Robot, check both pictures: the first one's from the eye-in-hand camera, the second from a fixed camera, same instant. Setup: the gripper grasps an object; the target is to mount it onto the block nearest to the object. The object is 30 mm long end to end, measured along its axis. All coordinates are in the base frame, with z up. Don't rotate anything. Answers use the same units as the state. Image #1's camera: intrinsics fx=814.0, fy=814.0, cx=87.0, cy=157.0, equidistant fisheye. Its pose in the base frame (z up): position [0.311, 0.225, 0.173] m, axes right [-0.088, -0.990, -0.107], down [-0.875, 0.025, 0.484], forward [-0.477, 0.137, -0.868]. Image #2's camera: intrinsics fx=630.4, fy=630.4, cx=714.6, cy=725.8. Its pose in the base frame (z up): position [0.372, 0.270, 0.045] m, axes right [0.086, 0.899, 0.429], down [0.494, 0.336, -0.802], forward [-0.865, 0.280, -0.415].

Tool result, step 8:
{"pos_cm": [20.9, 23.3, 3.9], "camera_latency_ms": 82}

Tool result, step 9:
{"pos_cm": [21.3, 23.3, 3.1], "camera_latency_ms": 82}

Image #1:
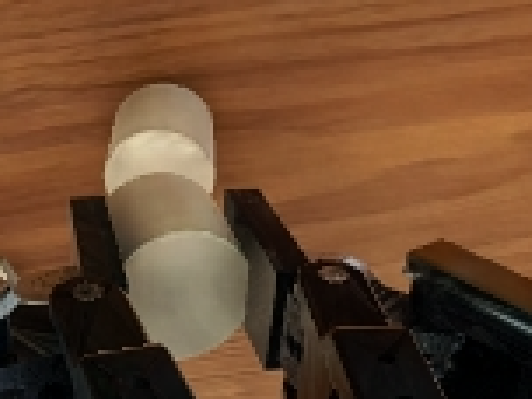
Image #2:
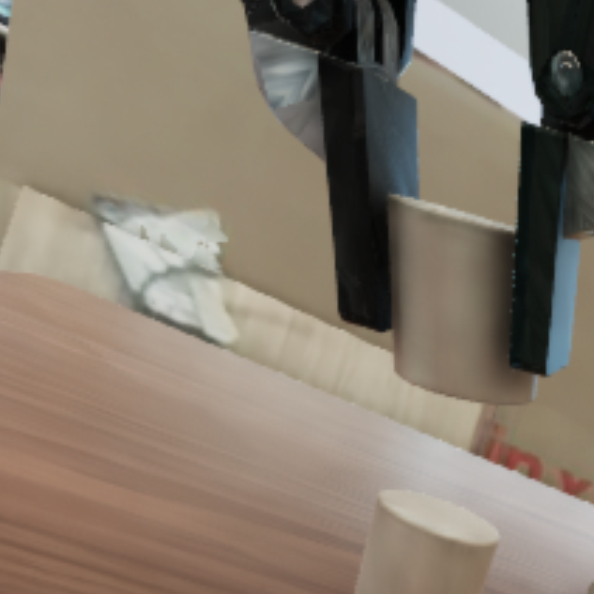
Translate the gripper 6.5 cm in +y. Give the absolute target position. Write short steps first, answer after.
Now at [21.3, 23.3, 3.1]
Move by [0.0, 6.5, 0.0]
x: 21.3 + 0.0 = 21.3
y: 23.3 + 6.5 = 29.8
z: 3.1 + 0.0 = 3.1
Answer: [21.3, 29.8, 3.1]
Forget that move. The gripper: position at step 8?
[20.9, 23.3, 3.9]
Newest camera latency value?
82 ms
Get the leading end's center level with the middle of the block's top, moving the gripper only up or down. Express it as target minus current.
[0.0, 0.0, -3.1]
